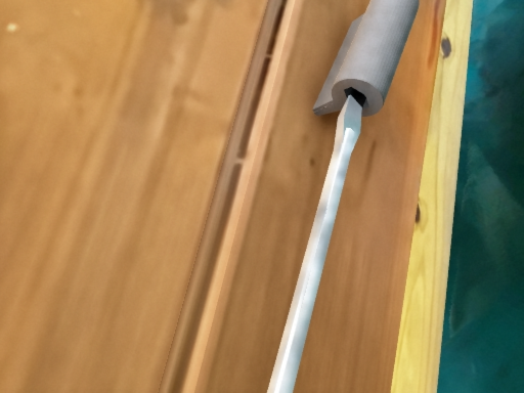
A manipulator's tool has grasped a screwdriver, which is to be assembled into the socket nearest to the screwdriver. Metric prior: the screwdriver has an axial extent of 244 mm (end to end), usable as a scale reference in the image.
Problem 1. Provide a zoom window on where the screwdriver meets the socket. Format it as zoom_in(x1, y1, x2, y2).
zoom_in(280, 50, 390, 160)
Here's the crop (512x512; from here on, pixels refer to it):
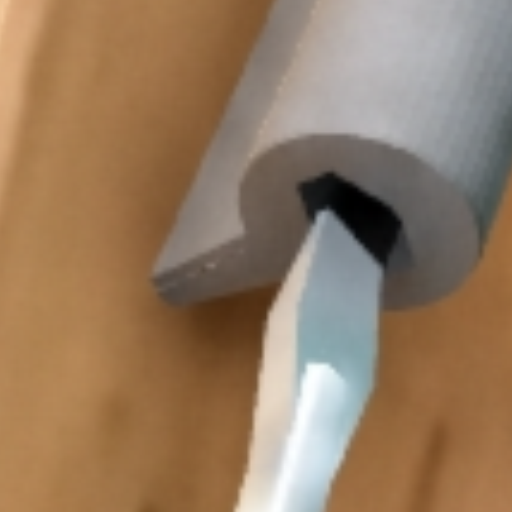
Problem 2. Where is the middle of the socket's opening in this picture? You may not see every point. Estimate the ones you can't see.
(356, 226)
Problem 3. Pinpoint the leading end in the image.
(350, 240)
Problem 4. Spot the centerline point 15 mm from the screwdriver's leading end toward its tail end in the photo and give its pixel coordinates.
(314, 379)
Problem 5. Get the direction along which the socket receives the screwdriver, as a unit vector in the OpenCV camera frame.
[0.38, -0.82, 0.43]
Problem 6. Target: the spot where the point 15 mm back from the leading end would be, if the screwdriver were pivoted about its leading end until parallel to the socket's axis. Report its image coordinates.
(291, 386)
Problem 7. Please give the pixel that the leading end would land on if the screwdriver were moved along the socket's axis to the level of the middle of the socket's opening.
(358, 220)
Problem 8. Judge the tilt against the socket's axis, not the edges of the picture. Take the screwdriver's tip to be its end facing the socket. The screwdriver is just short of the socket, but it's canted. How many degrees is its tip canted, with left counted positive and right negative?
+5.2°
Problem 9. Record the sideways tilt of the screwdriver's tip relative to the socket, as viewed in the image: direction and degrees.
Left, 5.2°
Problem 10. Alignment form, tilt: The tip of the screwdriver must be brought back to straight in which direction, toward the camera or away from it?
The tip must be brought back 6.1° toward the camera.
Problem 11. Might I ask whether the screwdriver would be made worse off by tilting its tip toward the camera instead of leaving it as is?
No
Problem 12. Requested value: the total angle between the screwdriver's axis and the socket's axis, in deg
8.0
